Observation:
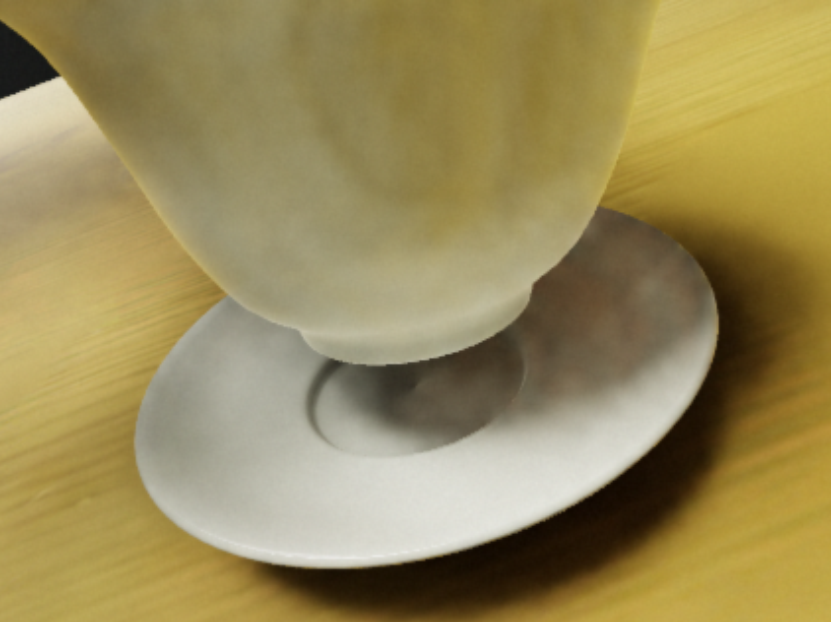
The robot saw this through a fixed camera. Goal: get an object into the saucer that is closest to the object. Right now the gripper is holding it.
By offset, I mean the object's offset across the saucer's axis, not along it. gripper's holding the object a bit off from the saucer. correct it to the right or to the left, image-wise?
to the left
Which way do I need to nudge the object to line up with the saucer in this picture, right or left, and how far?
Left, 3 mm
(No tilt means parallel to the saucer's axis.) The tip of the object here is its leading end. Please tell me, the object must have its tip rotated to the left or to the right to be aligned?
To the right.
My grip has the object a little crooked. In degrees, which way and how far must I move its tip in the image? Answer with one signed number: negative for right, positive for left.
-5°
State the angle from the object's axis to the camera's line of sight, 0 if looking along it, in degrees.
67
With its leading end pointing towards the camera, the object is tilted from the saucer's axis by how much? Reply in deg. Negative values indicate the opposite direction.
6
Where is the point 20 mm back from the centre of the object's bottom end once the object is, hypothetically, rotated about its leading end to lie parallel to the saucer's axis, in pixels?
(380, 185)
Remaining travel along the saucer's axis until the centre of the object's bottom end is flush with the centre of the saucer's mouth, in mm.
3 mm
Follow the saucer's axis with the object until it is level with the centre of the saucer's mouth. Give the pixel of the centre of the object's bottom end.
(418, 322)
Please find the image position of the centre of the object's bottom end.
(414, 308)
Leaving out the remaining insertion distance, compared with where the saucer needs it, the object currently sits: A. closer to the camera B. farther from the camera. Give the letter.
B
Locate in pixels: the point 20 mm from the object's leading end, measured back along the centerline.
(390, 177)
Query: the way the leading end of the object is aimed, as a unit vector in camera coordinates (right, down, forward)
[0.19, 0.78, 0.59]
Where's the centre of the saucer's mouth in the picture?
(402, 332)
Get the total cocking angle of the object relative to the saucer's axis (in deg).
8
